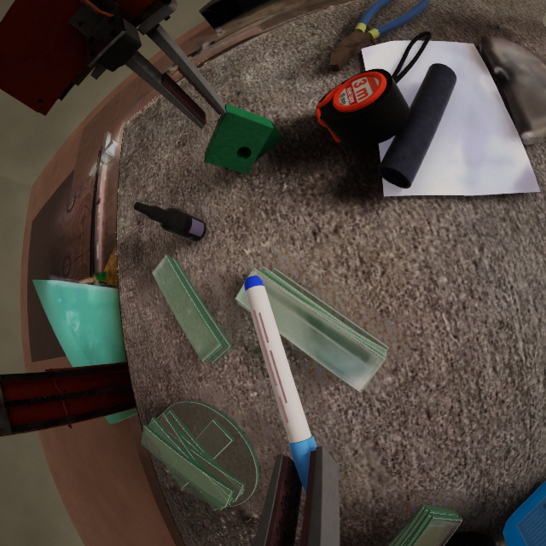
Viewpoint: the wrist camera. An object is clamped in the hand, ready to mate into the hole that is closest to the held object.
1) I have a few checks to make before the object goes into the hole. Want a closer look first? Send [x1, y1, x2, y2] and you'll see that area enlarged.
[100, 50, 420, 370]
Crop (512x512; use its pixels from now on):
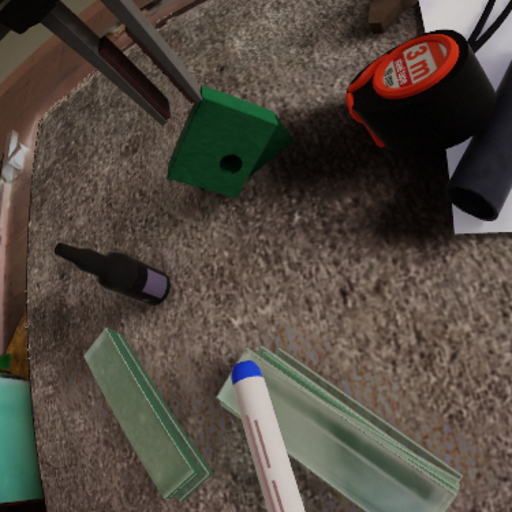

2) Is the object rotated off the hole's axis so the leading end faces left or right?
Left

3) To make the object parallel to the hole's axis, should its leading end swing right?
Yes

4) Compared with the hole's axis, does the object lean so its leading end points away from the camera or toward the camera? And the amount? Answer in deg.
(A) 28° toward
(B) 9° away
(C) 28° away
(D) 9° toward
D

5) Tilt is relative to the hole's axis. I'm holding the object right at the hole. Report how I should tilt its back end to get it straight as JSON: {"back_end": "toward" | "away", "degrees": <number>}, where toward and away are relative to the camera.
{"back_end": "toward", "degrees": 9}

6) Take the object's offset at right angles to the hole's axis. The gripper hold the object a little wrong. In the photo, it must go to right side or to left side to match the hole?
Right side

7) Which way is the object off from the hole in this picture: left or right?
left

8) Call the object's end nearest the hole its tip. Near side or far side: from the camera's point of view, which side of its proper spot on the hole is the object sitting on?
Near side

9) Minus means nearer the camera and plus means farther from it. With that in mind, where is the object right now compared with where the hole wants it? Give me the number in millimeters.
-3.6 mm
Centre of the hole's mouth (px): [230, 164]
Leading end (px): [242, 362]
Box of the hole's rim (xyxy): [219, 154, 242, 174]
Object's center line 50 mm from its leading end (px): [282, 497]
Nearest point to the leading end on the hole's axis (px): [260, 365]
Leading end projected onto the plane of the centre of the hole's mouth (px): [219, 160]
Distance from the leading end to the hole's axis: 7.3 mm
